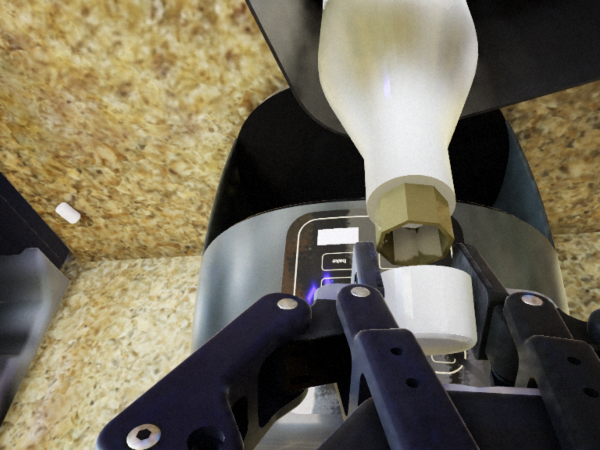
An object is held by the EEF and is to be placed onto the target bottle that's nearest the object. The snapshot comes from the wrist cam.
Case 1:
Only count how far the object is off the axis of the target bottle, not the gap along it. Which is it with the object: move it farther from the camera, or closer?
Move it closer to the camera, 2.7 mm.
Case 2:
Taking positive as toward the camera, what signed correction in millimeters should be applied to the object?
+2.7 mm
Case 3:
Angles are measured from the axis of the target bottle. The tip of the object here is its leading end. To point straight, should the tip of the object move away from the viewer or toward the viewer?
away
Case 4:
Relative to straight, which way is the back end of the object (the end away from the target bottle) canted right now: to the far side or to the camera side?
Far side
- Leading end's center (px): [419, 282]
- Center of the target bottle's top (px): [414, 244]
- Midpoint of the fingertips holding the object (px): [410, 266]
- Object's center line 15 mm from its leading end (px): [423, 330]
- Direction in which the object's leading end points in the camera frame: [0.04, -0.90, 0.43]
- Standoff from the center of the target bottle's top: 13.2 mm
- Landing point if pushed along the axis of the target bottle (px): [416, 249]
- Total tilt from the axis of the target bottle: 15.5°
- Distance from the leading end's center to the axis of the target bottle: 2.7 mm
